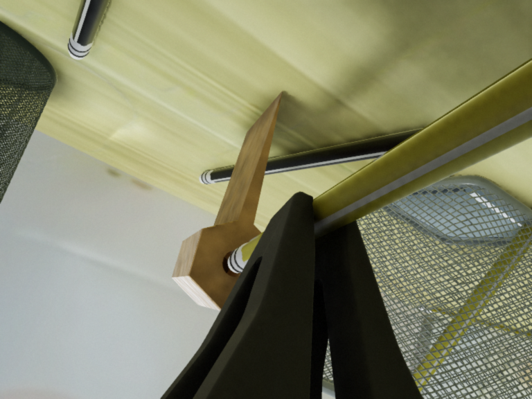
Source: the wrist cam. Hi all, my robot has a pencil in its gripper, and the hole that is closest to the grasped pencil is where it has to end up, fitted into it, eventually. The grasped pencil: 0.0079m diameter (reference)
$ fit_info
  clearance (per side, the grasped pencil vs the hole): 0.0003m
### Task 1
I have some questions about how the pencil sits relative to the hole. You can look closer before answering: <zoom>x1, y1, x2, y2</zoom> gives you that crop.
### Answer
<zoom>190, 220, 290, 320</zoom>
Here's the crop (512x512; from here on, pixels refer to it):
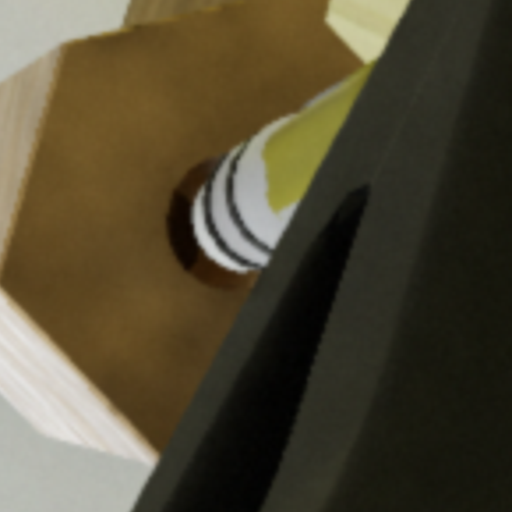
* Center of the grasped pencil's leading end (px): (241, 219)
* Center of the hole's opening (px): (233, 222)
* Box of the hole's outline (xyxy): [166, 152, 299, 291]
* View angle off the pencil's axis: 18 deg
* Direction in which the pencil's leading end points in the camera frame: [-0.33, 0.27, 0.90]
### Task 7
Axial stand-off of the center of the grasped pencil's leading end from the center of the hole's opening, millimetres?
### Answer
Hard to tell from nearly end-on: probably 0 to 15 mm. A look from the side would settle it.
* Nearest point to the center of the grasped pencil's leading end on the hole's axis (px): (241, 220)
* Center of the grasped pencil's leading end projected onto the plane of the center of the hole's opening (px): (233, 220)
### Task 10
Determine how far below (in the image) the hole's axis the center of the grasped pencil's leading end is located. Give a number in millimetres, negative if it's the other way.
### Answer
-0.1
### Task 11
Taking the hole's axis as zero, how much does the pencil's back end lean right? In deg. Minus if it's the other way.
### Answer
+3
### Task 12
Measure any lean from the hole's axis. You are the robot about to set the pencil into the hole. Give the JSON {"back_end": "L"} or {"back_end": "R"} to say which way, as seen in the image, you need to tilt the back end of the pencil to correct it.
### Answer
{"back_end": "L"}
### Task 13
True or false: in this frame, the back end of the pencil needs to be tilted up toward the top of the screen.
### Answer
False
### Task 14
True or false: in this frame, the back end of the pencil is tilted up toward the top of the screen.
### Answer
True
